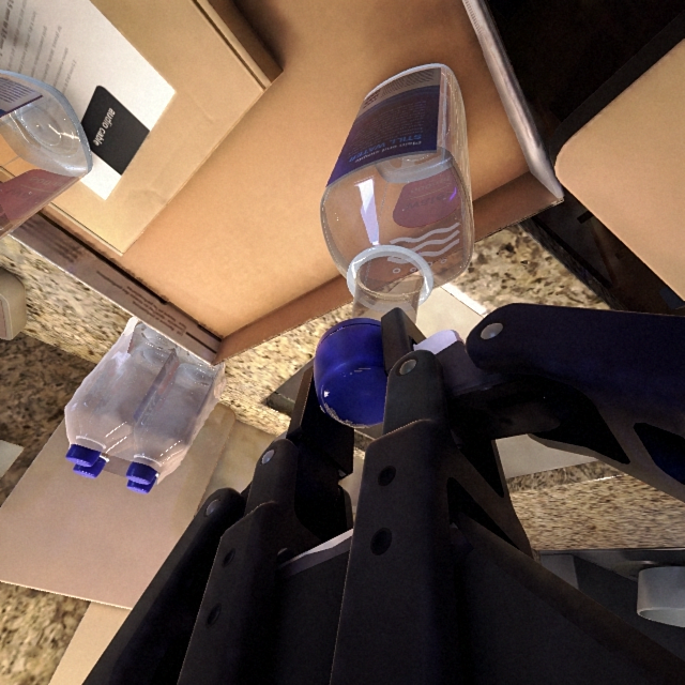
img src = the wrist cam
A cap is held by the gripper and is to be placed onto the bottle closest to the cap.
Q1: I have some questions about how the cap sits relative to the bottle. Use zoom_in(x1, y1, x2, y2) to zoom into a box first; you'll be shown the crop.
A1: zoom_in(290, 260, 460, 430)
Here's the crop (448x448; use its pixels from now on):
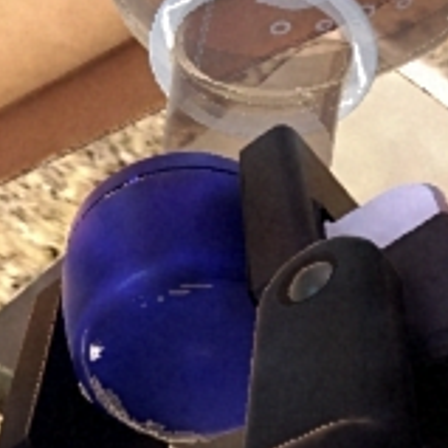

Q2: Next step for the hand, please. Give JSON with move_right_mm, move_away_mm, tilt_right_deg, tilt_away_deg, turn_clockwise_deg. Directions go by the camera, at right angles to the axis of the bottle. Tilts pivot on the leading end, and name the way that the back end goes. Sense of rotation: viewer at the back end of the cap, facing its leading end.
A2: {"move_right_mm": 6.3, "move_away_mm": -5.2, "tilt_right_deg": -13, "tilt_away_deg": 16, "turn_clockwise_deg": 0}

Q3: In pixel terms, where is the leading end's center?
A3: (180, 243)

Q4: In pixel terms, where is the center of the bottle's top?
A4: (245, 150)

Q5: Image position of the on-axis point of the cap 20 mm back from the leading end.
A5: (197, 352)

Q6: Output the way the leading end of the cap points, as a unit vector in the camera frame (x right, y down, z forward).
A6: [-0.06, -0.59, 0.80]

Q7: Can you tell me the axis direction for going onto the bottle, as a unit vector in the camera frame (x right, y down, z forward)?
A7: [0.19, -0.77, 0.61]

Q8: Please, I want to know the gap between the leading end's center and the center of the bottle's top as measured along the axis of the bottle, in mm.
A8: 13.5 mm

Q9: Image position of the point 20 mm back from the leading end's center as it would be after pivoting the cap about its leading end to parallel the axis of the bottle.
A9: (152, 377)

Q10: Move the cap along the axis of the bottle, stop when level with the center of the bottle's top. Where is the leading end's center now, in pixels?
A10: (195, 167)

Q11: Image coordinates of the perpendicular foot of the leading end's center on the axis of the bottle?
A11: (232, 228)
